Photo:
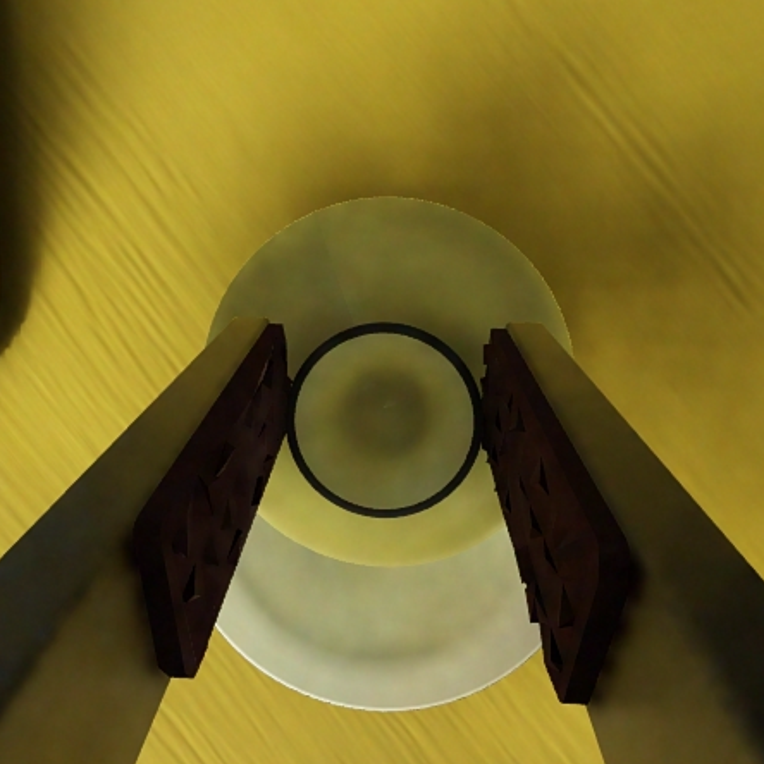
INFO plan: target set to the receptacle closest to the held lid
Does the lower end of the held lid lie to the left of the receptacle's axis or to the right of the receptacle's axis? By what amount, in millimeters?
Right, 0.6 mm
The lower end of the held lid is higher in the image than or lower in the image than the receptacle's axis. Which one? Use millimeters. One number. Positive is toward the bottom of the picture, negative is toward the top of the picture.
-23.3
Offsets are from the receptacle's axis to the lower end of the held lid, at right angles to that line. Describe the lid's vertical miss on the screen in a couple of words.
Too far up
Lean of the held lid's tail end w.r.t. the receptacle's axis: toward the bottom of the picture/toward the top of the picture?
Down
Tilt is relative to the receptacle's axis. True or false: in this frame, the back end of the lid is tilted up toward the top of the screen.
False
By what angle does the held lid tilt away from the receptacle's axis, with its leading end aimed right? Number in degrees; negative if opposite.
+1
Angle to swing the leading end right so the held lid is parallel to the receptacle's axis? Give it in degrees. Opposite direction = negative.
-1
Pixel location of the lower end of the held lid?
(385, 385)
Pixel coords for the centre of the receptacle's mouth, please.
(382, 496)
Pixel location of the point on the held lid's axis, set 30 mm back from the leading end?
(383, 420)
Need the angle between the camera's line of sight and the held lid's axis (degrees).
9 degrees
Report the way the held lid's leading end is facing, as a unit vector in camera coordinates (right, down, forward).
[0.05, -0.07, 1.00]
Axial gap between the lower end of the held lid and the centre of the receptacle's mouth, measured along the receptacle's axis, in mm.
2.4 mm
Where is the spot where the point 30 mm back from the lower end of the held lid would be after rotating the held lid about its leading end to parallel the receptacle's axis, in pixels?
(386, 407)
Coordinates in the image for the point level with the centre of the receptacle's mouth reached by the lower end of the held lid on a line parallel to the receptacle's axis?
(385, 384)
